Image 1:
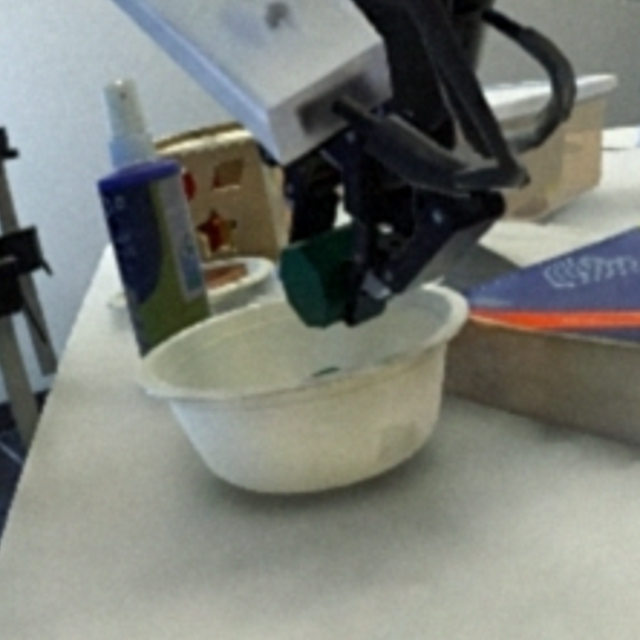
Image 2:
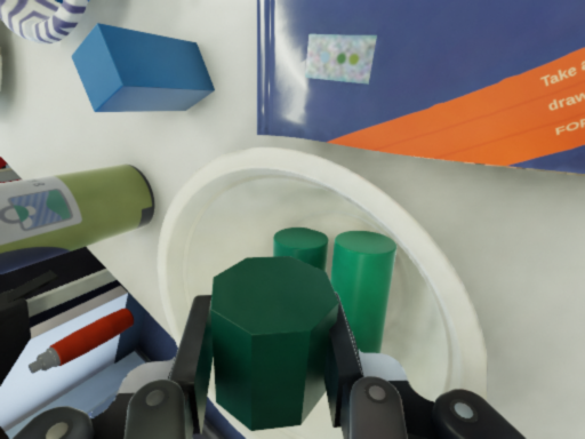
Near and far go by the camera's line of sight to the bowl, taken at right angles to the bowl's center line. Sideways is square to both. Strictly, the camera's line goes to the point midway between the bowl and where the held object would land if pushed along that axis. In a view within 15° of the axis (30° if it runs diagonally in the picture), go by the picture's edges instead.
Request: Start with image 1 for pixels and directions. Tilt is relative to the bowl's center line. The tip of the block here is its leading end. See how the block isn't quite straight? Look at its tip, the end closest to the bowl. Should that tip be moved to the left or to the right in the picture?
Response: Left
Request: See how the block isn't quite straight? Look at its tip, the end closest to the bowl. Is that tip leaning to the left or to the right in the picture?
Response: Right
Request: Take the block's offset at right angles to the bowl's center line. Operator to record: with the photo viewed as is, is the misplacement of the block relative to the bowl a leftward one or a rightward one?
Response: Rightward
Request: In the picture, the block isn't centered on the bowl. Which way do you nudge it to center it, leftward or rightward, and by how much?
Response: Leftward, 25 mm
